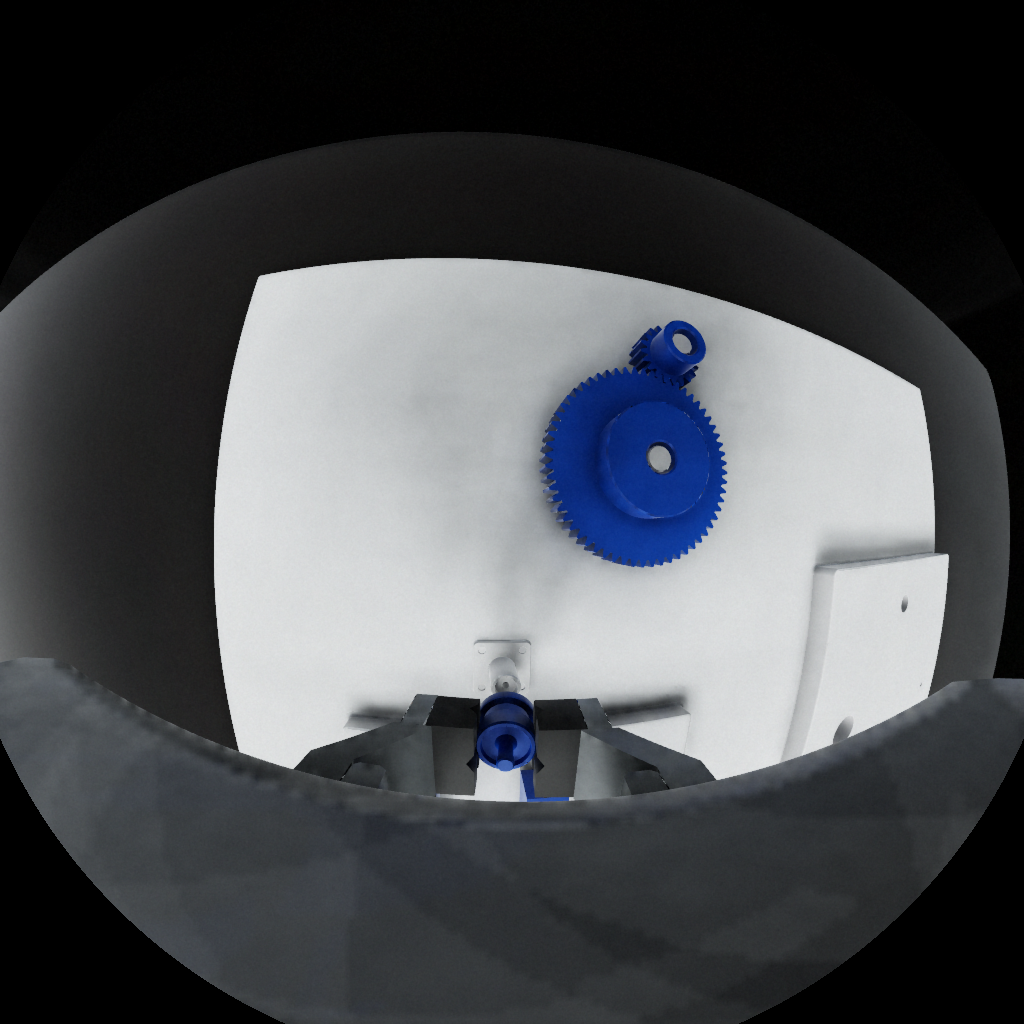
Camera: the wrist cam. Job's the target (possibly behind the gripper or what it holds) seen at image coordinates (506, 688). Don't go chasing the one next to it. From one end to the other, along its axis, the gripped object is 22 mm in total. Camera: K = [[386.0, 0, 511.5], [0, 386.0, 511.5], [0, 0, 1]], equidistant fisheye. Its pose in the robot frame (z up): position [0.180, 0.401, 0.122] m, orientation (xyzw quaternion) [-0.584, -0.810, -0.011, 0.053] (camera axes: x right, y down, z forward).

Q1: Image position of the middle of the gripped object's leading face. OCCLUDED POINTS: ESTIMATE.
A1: (506, 715)
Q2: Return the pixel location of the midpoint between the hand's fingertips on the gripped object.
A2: (506, 722)
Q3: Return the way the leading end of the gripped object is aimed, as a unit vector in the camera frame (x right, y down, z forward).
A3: [0.00, 0.03, 1.00]
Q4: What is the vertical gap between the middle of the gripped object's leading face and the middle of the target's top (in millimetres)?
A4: 10
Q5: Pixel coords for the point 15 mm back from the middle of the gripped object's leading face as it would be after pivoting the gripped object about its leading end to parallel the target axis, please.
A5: (512, 746)
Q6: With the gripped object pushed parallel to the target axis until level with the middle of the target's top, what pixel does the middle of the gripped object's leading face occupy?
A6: (503, 700)
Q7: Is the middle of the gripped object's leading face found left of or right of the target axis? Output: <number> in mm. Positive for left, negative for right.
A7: 1
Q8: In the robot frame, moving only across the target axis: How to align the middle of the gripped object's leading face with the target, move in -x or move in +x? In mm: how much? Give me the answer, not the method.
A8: 4 mm -x
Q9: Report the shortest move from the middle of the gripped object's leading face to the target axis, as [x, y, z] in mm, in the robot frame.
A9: [-3.7, -0.4, 0.0]
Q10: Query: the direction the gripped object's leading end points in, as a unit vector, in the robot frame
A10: [-0.05, 0.09, -0.99]
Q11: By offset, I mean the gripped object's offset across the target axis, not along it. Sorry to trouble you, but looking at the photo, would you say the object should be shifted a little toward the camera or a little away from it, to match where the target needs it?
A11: toward
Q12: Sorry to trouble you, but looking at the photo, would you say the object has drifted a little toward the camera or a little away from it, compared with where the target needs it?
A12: away
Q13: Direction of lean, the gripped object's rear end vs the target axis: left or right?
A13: left
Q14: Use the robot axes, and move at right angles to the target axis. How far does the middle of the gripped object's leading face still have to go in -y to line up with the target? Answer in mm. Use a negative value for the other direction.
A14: 0
